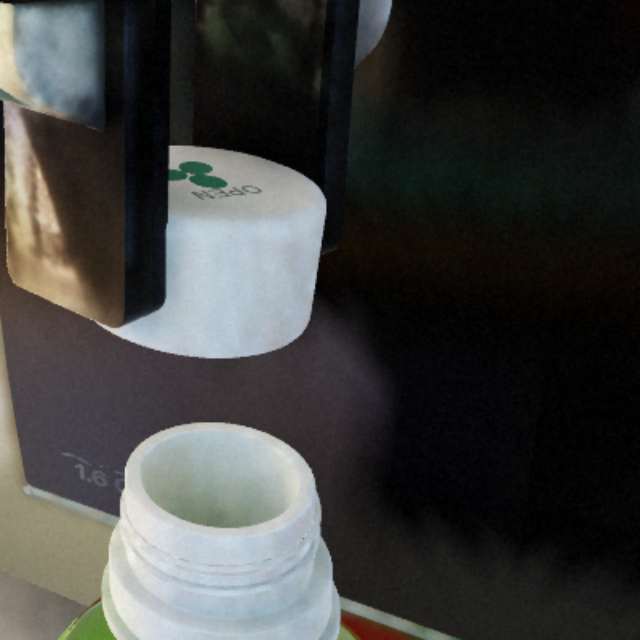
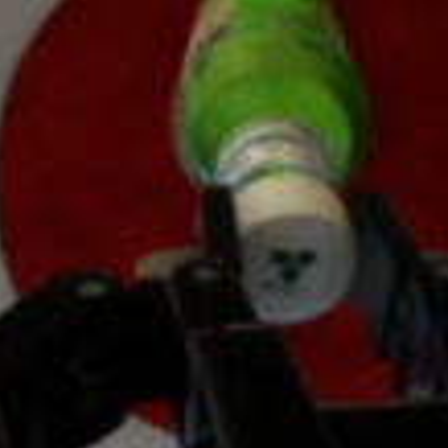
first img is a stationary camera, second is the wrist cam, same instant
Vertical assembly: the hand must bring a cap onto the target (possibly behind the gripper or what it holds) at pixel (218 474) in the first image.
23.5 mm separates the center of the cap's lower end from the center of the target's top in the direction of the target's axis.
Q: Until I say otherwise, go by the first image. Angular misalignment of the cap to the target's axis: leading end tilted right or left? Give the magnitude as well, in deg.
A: Left, 6°
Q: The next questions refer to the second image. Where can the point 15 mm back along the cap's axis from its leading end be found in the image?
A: (290, 265)
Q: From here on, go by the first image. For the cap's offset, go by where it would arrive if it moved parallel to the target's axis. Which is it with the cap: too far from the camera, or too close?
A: Too far from the camera, 4.1 mm.
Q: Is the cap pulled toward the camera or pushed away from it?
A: pushed
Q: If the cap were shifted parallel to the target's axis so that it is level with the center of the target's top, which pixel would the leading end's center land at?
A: (190, 454)
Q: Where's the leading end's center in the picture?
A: (188, 304)
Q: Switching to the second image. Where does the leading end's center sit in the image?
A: (281, 228)
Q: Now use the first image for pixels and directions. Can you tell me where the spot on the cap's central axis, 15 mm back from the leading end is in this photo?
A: (201, 197)
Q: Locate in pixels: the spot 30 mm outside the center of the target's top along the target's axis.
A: (218, 273)
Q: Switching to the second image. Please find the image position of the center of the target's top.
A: (275, 203)
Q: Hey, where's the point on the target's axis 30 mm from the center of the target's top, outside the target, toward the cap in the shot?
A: (277, 263)
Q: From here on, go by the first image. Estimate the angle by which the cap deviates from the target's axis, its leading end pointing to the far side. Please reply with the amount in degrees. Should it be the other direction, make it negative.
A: -2
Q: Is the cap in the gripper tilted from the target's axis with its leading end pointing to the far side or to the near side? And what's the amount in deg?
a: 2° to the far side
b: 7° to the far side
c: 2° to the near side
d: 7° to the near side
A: c
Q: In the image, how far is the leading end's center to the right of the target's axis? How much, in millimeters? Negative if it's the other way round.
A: -3.7
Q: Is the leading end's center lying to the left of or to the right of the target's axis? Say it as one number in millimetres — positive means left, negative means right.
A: 3.7
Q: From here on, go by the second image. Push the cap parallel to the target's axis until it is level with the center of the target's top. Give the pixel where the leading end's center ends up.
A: (279, 184)
